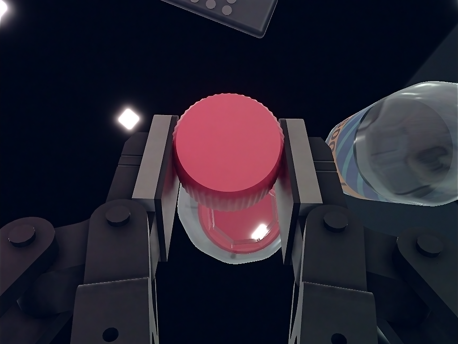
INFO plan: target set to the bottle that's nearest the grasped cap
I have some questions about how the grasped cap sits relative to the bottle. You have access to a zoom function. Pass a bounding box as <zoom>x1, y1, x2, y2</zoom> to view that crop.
<zoom>80, 0, 350, 270</zoom>
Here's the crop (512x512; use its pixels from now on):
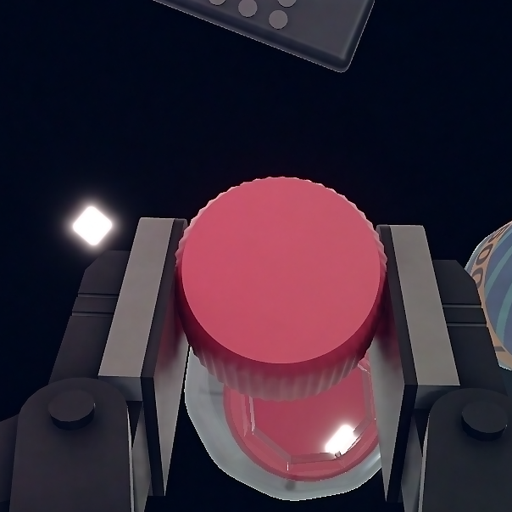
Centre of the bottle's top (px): (310, 401)
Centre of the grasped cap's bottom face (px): (279, 304)
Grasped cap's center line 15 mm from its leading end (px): (280, 269)
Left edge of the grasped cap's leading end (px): (180, 304)
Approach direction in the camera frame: [0.01, 0.02, 1.00]
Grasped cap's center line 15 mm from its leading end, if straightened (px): (279, 299)
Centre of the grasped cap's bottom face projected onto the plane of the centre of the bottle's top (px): (280, 308)
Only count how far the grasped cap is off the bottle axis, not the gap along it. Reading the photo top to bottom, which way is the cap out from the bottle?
Toward the top
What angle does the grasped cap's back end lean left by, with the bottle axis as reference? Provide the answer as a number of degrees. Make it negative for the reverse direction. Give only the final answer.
-1.0
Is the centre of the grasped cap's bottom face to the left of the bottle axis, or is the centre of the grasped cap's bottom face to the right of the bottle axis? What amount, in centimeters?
Left, 0.50 cm
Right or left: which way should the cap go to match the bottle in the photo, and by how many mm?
Right, 5.0 mm
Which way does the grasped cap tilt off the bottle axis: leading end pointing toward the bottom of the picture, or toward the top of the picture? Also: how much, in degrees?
Down, 15.7°
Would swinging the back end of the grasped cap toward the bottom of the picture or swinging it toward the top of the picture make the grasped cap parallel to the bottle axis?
Down
